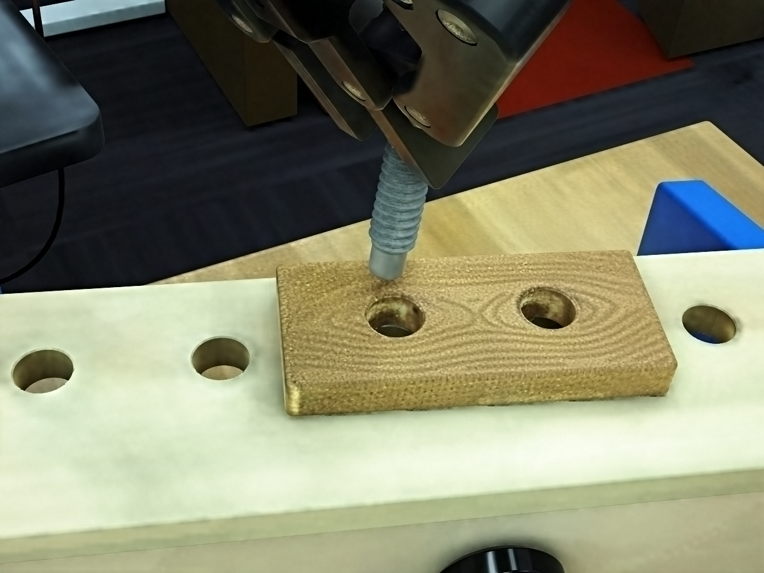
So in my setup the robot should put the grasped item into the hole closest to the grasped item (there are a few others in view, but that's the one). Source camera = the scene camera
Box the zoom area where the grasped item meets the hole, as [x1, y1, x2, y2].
[220, 110, 510, 400]
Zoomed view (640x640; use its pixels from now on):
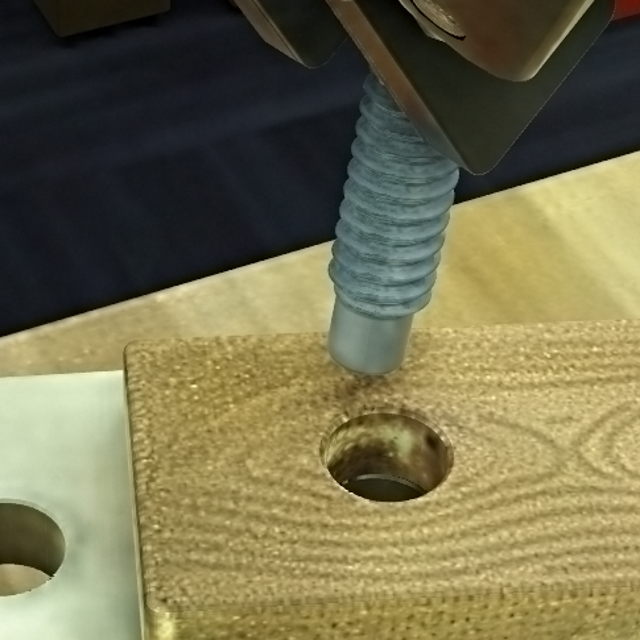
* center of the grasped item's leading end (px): [364, 354]
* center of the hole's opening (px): [386, 453]
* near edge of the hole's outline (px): [382, 498]
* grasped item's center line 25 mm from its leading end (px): [407, 152]
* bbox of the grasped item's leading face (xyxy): [325, 332, 403, 378]
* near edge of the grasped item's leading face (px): [363, 377]
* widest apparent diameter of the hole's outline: 125 px
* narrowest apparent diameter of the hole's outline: 88 px
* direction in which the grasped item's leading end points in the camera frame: [-0.17, 0.81, 0.57]
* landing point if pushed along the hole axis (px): [362, 386]
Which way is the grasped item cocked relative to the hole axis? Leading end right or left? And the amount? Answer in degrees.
left, 5.8 degrees
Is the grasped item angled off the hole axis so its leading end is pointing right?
no
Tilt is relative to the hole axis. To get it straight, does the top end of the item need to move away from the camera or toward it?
Toward
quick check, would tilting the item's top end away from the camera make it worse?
yes
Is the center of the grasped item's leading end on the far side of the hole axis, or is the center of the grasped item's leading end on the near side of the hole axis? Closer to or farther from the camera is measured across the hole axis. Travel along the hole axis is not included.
far side
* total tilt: 10.8 degrees
